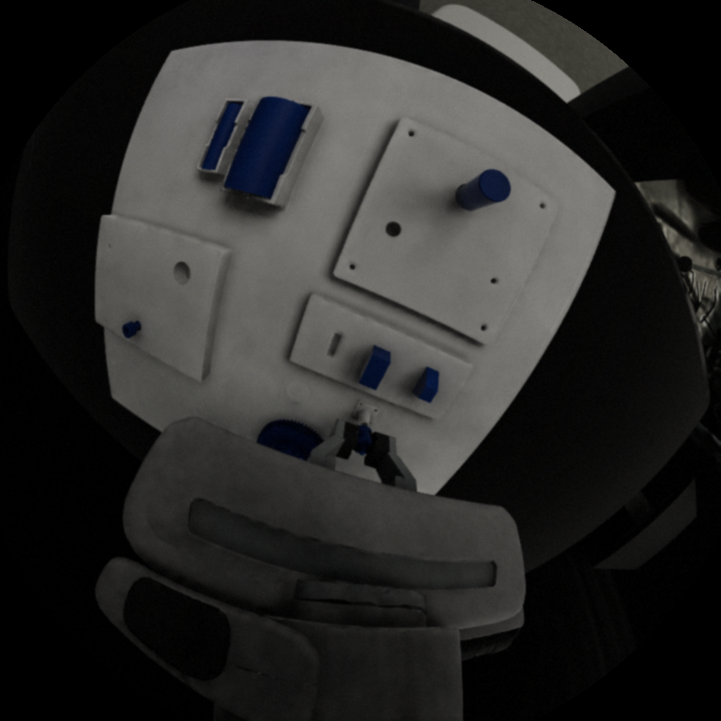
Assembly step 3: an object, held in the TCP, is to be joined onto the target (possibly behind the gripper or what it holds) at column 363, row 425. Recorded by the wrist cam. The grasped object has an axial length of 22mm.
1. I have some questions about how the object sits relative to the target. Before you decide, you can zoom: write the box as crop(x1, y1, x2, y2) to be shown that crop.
crop(300, 410, 400, 510)
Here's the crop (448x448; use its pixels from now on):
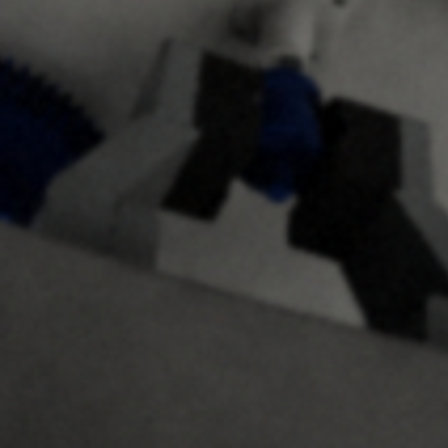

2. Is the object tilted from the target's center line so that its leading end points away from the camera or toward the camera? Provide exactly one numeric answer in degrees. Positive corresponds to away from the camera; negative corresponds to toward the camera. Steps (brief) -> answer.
If it were straight, the object would be seen about 40° from end-on
It's seen about 36° from end-on
Its back end leans 40 - 36 = 4° toward the camera, so its leading end points away from the camera
Answer: 4

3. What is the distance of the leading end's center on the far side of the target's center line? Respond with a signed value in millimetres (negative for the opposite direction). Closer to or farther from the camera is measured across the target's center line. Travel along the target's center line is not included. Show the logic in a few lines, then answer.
Leading end at x=277, y=102, target at x=282, y=69
Gap along the axis ≈ 10.8 mm
Pushed straight on, it lands at x=283, y=58
Its miss has a component of 10.4 px toward the camera
Scale that way ≈ 5.0 px/mm
Offset = 10.4 / 5.0 = 2.1 mm
Answer: -2.1

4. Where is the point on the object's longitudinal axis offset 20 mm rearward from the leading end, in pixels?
x=278, y=187

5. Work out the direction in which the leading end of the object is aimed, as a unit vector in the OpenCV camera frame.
[-0.01, -0.35, 0.94]

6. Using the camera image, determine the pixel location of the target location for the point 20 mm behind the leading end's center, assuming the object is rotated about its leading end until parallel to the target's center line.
x=263, y=194

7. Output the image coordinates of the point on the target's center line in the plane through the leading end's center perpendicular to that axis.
x=276, y=112

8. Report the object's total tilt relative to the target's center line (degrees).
7°
